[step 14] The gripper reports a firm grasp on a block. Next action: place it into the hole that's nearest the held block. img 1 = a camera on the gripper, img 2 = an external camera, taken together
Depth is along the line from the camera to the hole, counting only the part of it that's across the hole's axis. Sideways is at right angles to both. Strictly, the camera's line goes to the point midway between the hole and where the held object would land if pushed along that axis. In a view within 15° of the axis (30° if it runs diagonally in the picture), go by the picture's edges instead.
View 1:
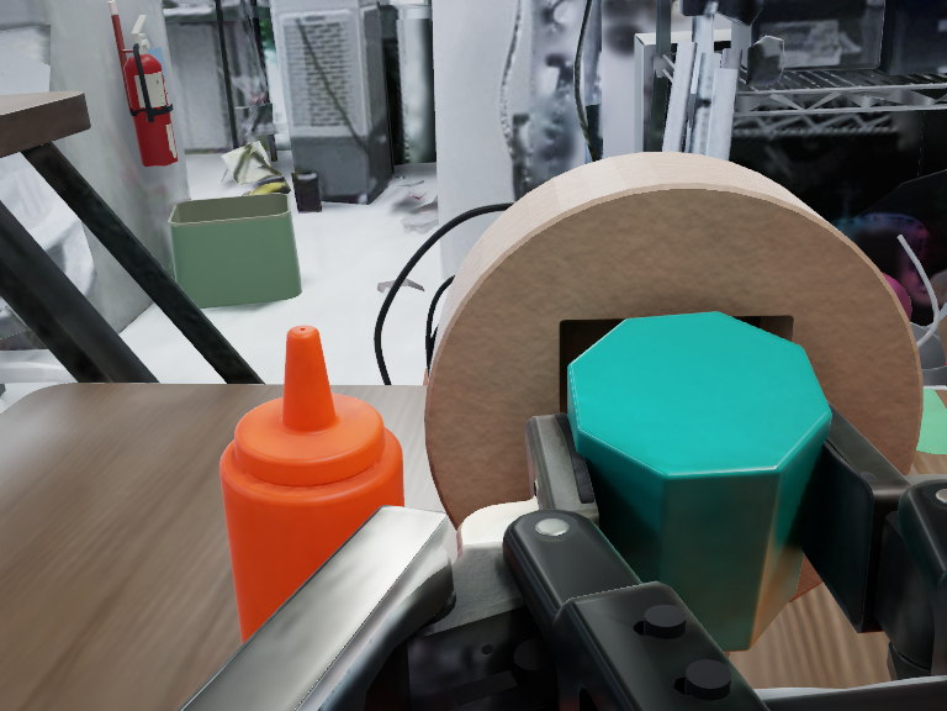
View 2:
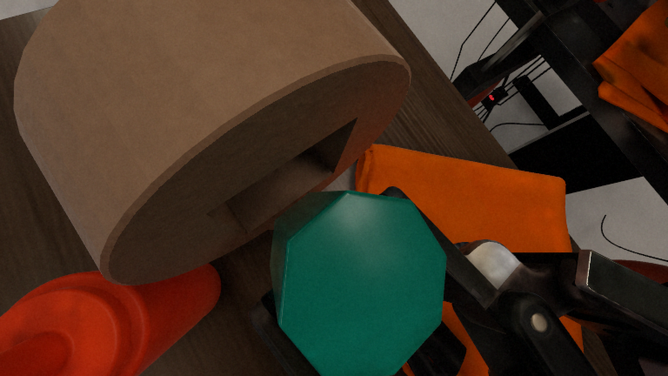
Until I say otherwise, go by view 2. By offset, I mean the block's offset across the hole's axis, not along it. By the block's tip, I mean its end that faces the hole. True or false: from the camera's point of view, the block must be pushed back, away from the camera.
True
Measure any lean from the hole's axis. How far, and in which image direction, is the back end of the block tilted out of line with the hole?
1.7° to the right
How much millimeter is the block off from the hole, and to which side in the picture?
1.6 mm to the left
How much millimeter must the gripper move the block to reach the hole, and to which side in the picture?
1.6 mm to the right
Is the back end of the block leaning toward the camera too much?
No
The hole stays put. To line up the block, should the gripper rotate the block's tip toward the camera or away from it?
Rotate the tip 16.7° away from the camera.
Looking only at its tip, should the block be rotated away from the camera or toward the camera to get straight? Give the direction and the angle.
Away from the camera, 16.7°
